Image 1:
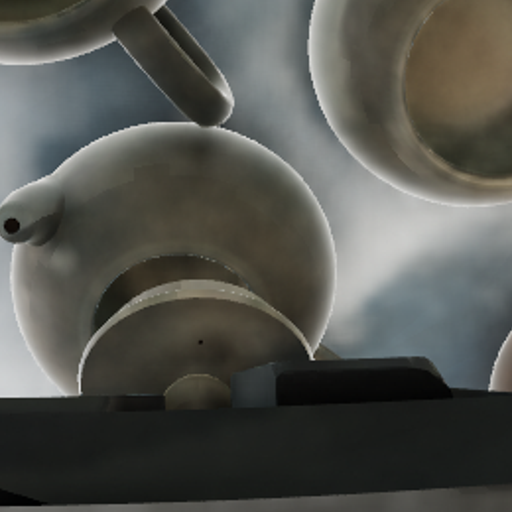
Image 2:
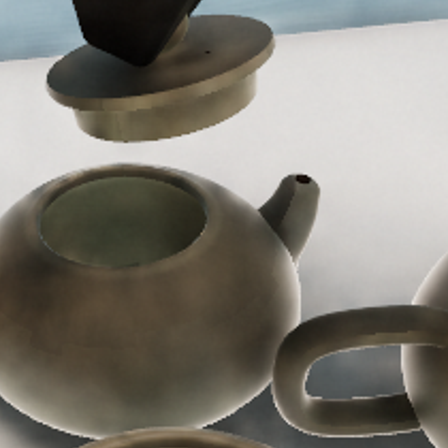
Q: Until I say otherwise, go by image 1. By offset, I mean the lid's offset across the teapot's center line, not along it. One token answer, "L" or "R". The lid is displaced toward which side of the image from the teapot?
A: R
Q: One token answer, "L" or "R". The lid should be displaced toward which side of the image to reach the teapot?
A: L
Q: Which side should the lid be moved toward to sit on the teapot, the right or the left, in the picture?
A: left
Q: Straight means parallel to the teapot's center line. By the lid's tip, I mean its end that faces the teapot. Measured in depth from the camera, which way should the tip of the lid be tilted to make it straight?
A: Away from the camera
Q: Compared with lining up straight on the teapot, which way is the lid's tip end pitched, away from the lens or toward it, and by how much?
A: Toward the lens, 9.8°
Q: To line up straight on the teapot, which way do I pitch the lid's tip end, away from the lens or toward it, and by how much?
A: Away from the lens, 9.8°
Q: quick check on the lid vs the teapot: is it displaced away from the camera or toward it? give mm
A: toward the camera, 16 mm
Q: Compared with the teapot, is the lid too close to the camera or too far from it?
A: Too close
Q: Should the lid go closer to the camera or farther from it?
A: Farther
